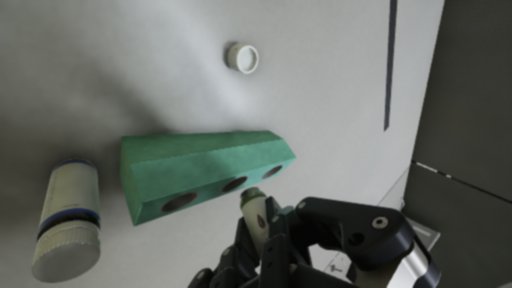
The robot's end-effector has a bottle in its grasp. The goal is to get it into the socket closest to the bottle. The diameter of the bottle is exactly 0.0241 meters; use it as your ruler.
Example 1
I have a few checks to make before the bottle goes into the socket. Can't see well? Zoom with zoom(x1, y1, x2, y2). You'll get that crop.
zoom(200, 170, 300, 270)
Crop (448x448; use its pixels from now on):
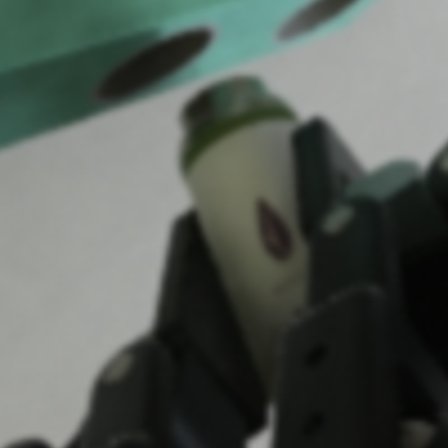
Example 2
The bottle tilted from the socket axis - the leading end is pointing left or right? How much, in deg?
Right, 5°
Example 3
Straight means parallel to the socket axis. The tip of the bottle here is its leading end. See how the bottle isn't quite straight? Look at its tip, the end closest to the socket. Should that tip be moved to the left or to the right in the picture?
Left
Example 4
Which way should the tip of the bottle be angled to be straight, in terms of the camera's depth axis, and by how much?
Toward the camera, 19°
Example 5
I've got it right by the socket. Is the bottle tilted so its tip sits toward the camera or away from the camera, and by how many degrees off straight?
Tip away from the camera, 19°
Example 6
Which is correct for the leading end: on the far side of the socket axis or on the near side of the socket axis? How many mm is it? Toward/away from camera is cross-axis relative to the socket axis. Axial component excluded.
Can't tell exactly from this view: probably between 5.0 mm to the near side and 9.0 mm to the far side. A closer look or another angle would help.
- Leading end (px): [223, 106]
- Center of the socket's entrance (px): [156, 64]
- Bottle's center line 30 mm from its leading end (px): [286, 247]
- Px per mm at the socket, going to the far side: 1.4
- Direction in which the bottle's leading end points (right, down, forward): [-0.38, -0.65, 0.66]
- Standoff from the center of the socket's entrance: 12.2 mm
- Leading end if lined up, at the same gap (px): [186, 120]
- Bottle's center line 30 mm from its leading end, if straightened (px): [303, 251]
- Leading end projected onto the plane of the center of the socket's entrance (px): [193, 52]
